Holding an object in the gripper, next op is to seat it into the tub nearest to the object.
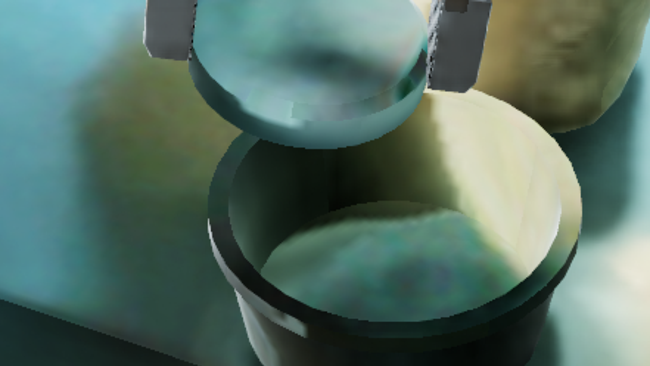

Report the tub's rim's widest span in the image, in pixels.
332
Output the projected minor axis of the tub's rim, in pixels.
231
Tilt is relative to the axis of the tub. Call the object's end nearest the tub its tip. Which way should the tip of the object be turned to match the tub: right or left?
Right
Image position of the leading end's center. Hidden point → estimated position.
(306, 70)
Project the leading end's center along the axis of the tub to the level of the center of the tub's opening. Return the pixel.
(310, 198)
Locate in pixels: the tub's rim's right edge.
(560, 199)
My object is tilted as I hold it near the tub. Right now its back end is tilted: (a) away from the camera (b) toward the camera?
b
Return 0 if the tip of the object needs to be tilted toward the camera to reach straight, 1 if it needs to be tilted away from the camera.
0
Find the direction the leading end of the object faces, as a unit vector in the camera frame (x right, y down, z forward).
[-0.13, 0.66, 0.74]
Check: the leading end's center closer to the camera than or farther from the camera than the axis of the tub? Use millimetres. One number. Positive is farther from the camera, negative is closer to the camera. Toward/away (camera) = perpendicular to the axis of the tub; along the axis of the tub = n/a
1.0
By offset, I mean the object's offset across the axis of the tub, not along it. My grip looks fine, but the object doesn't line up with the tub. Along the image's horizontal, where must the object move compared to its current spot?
To the right of it.
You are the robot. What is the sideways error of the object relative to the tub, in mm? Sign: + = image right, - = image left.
-16.2 mm
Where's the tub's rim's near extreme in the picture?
(397, 322)
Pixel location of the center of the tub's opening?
(394, 201)
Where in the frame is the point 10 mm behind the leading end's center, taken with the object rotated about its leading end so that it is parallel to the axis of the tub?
(305, 28)
